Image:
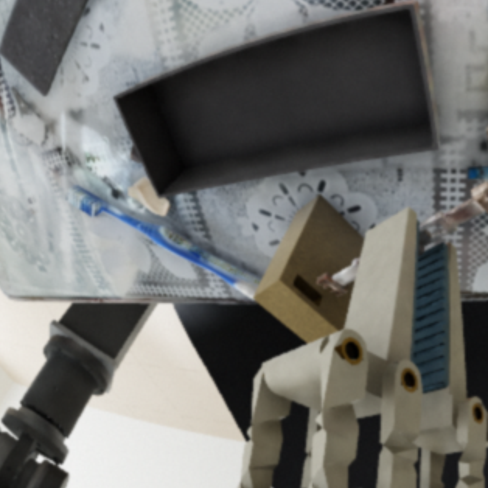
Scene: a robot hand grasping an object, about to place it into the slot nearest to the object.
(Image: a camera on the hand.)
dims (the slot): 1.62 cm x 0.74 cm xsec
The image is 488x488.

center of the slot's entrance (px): (308, 290)
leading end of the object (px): (327, 287)
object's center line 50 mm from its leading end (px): (421, 236)
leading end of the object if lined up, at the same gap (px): (326, 279)
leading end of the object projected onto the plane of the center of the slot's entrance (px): (309, 298)

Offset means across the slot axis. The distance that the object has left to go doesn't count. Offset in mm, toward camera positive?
2 mm

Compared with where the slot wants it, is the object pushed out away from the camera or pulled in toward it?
Pulled in

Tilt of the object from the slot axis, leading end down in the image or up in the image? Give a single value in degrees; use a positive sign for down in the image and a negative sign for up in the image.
-1

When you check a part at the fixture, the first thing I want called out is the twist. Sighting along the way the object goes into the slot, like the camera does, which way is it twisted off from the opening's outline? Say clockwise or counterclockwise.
counterclockwise

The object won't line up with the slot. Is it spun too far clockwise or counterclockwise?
It's spun 13° too far counterclockwise.

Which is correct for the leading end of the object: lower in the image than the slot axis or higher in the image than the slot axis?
lower

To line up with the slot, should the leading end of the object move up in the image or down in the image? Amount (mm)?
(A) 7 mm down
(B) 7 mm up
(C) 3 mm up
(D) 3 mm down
C
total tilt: 5°
